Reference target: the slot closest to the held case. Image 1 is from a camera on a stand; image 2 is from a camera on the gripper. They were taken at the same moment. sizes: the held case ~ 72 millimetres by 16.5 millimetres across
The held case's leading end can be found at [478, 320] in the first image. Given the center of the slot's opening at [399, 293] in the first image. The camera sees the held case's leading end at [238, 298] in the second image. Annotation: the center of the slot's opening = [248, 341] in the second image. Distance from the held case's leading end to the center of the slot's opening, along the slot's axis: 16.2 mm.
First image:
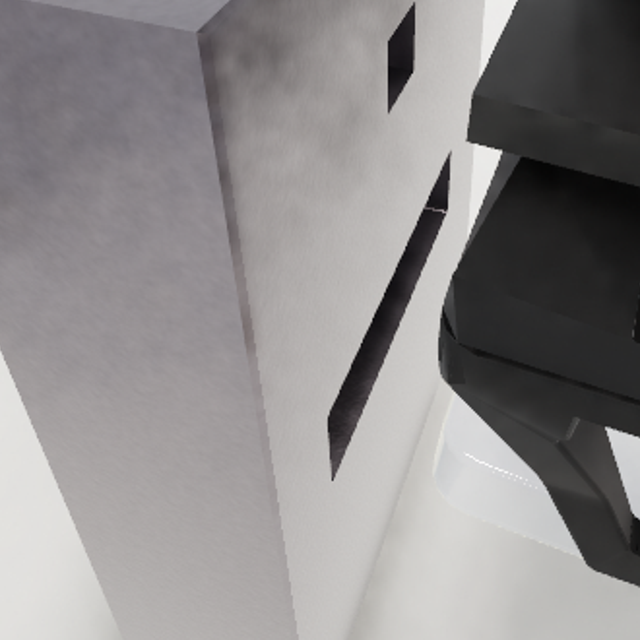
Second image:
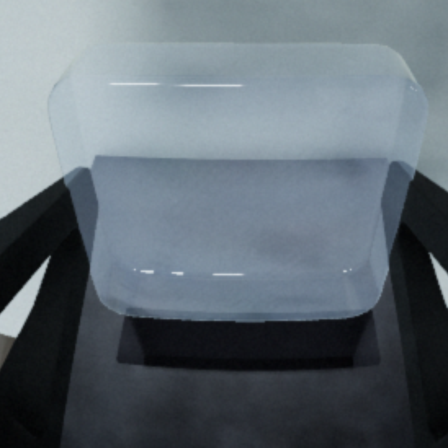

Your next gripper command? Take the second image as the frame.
Tilt the held case's tail end 6 degrees closer to the camera, pivoting on its leading end. Shift the held case 2.7 mm right and 5.6 mm closer to the camera. Then slide it straight in.
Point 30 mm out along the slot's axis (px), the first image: [544, 330]
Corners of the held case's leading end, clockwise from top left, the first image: [519, 192], [506, 241], [426, 481], [438, 432]
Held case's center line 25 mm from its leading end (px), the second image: [238, 237]
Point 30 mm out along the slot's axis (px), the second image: [249, 290]
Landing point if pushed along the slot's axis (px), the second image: [239, 324]
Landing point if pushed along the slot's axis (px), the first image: [403, 301]
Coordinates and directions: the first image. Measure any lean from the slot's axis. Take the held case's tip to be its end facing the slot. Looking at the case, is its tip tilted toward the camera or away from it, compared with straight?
toward
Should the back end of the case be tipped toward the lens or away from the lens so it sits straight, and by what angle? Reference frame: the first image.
Toward the lens, 5°
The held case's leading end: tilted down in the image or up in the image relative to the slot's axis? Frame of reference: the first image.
Up
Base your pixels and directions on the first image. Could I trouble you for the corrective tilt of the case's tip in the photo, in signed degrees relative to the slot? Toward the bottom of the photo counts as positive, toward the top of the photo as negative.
+4°
